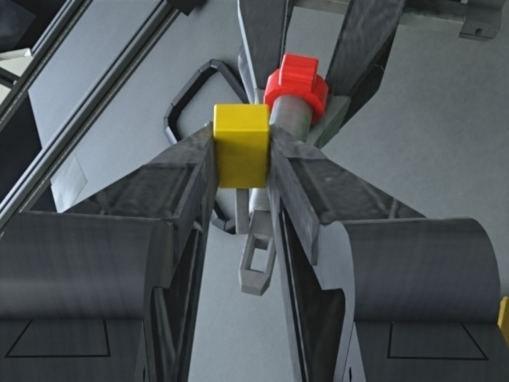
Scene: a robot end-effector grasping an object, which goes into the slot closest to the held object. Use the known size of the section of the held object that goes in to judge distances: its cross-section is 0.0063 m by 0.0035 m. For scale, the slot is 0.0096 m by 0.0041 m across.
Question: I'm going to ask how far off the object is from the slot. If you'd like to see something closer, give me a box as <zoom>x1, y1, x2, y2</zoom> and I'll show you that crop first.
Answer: <zoom>170, 130, 320, 280</zoom>
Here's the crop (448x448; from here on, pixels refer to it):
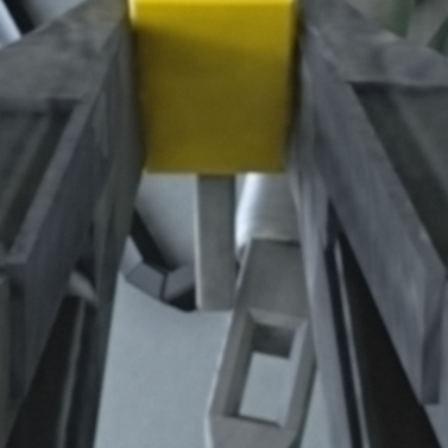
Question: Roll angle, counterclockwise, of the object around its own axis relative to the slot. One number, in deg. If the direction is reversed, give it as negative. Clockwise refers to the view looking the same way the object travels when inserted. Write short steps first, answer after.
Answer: Across its leading end, its midline runs from [198, 295] to [235, 295]
Matched to the slot, that would run from [198, 292] to [234, 299]
So it's rolled about 13° counterclockwise
=> +13
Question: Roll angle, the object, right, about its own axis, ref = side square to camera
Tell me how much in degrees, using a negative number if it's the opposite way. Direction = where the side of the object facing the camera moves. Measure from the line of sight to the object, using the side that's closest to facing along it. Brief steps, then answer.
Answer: Across its leading end, its midline runs from [198, 295] to [235, 295]
Square to the camera, that would run from [198, 296] to [235, 295]
So it's rolled about 1° left
=> -1
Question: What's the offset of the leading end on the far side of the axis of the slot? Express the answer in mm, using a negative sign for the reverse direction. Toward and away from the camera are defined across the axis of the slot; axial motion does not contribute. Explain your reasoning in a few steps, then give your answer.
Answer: Leading end at [216, 295], slot at [265, 367]
Gap along the axis ≈ 1.6 mm
Pushed straight in, it lands at [216, 303]
Its miss has a component of 62.4 px away from the camera
Scale that way ≈ 9.68 px/mm
Offset = 62.4 / 9.68 = 6.4 mm
=> +6.4
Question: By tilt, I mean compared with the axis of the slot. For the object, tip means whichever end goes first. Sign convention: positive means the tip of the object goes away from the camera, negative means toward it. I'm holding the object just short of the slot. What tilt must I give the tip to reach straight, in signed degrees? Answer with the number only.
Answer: 5
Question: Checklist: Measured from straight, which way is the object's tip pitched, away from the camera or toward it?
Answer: The tip is pitched 5° toward the camera.
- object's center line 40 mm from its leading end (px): [214, 27]
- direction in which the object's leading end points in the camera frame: [-0.01, 0.56, 0.83]
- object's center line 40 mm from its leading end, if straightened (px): [217, 63]
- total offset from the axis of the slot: 8.0 mm
